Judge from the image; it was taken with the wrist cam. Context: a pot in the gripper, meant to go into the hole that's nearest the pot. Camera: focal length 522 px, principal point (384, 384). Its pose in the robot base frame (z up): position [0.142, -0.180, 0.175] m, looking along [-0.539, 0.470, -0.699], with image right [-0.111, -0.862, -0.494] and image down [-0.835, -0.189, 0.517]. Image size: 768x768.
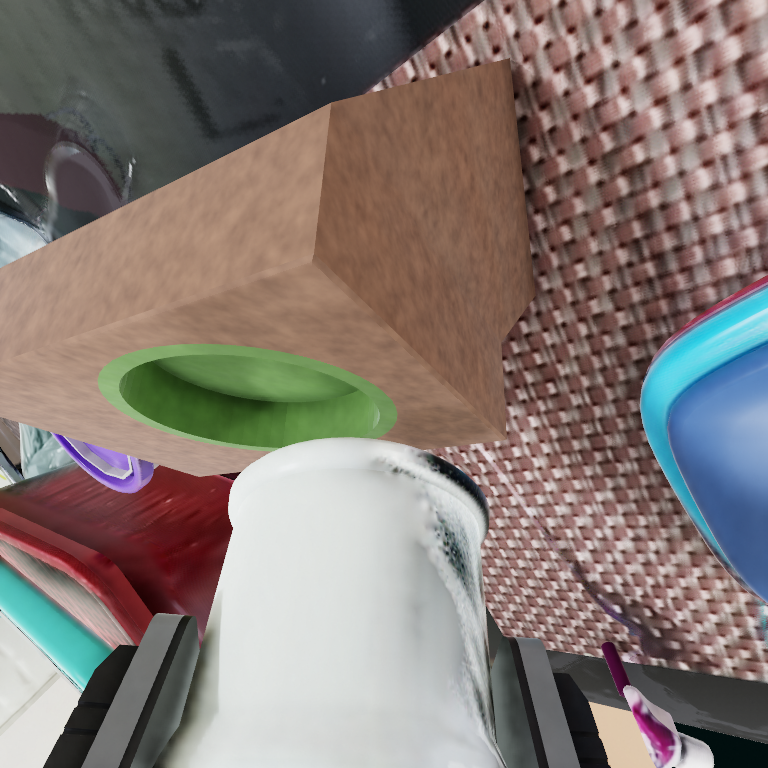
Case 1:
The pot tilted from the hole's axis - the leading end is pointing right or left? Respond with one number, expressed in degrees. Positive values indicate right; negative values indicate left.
+4
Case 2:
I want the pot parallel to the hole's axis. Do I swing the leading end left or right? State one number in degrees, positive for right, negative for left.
-4
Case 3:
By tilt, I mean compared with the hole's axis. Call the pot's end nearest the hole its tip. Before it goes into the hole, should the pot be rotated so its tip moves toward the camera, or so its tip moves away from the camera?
It should be rotated so its tip moves toward the camera.
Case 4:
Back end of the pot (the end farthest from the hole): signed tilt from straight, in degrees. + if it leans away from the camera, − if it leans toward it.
-19°
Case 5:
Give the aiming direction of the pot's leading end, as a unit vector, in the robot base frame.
[0.23, 0.42, -0.88]
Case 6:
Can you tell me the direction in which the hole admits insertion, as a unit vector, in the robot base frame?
[0.54, 0.33, -0.78]
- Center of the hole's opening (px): (255, 411)
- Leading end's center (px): (359, 510)
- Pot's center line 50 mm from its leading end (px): (338, 745)
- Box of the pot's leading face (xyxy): [232, 434, 487, 564]
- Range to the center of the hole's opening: 14.5 cm
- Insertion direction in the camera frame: [0.04, -0.91, 0.41]
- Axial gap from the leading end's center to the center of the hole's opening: 24.5 mm
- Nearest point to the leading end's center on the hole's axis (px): (241, 503)
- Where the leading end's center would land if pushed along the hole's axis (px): (365, 420)
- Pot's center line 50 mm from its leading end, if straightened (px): (346, 744)
